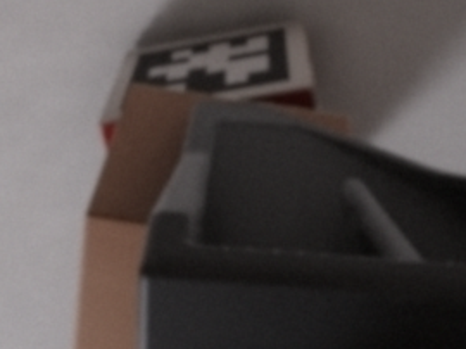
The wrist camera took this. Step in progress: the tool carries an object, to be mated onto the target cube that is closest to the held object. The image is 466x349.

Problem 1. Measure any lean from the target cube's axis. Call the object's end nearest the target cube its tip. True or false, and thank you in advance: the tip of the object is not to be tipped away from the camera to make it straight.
False

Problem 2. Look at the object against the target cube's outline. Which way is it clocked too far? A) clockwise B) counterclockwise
A

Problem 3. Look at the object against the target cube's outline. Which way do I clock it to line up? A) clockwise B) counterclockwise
B

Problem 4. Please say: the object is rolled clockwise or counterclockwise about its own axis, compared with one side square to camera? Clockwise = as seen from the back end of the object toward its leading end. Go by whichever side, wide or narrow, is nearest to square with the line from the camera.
clockwise

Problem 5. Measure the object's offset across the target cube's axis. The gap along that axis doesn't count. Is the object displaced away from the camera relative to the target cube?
No

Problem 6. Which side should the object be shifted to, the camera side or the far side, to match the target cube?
The far side, 3.8 mm.

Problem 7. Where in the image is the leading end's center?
(226, 191)

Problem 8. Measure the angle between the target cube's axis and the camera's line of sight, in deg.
28 degrees

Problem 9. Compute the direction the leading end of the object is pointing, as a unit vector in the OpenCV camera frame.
[0.08, -0.39, 0.92]

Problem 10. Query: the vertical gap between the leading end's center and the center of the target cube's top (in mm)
2.6 mm

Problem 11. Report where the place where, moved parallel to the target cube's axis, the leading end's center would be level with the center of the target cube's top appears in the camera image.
(227, 184)

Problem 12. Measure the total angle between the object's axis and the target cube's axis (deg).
5 degrees
